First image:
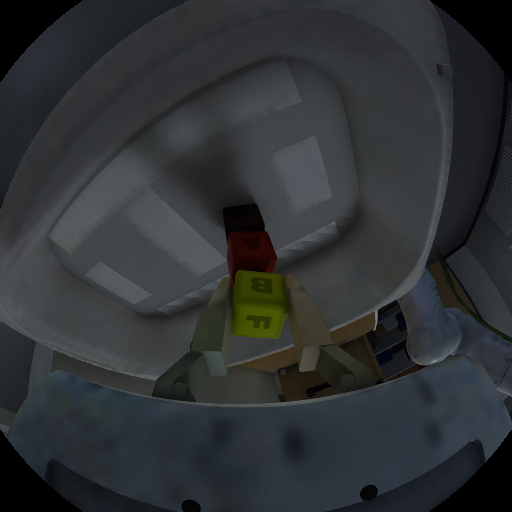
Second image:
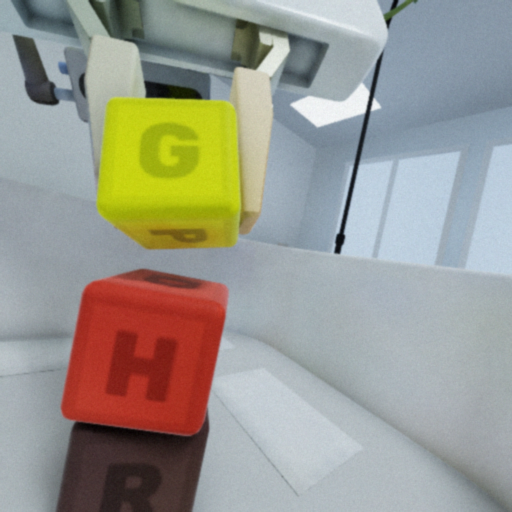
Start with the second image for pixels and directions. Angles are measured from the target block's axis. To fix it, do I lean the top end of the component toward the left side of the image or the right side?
Right side
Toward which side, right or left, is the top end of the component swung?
left
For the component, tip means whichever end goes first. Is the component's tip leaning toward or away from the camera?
It's leaning toward the camera.
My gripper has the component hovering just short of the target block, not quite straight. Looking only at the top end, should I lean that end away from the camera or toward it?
Toward the camera.
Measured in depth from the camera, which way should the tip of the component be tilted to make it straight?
Away from the camera
